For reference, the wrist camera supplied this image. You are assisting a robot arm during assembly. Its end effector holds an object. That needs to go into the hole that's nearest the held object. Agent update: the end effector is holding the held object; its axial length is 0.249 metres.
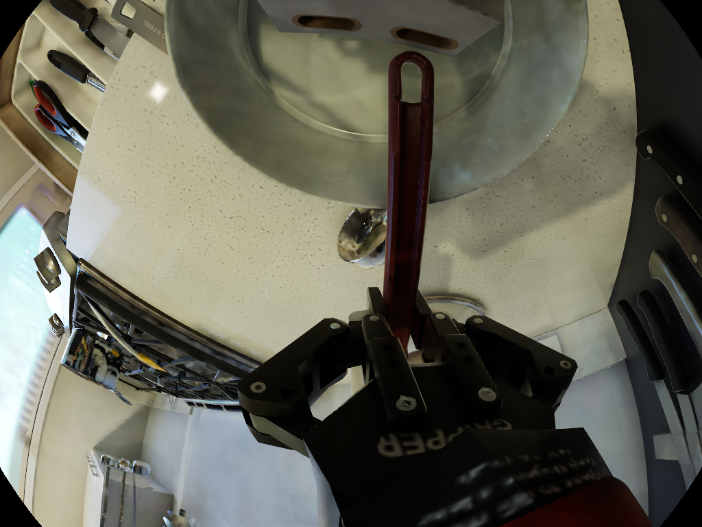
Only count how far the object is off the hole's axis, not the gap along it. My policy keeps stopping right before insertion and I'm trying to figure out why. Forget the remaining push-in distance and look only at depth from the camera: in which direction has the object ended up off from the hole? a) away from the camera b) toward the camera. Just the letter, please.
a
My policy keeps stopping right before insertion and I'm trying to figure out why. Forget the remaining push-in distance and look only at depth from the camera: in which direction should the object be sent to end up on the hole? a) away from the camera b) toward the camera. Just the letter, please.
b
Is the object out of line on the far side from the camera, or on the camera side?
On the far side from the camera, 11 mm.
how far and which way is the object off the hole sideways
5 mm left
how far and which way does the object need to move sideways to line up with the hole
5 mm right
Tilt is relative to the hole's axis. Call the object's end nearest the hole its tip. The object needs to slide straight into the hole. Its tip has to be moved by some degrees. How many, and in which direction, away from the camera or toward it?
3 degrees, away from the camera.
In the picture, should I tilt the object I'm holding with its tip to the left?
No
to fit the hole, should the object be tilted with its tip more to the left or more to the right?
right
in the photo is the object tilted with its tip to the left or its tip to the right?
left
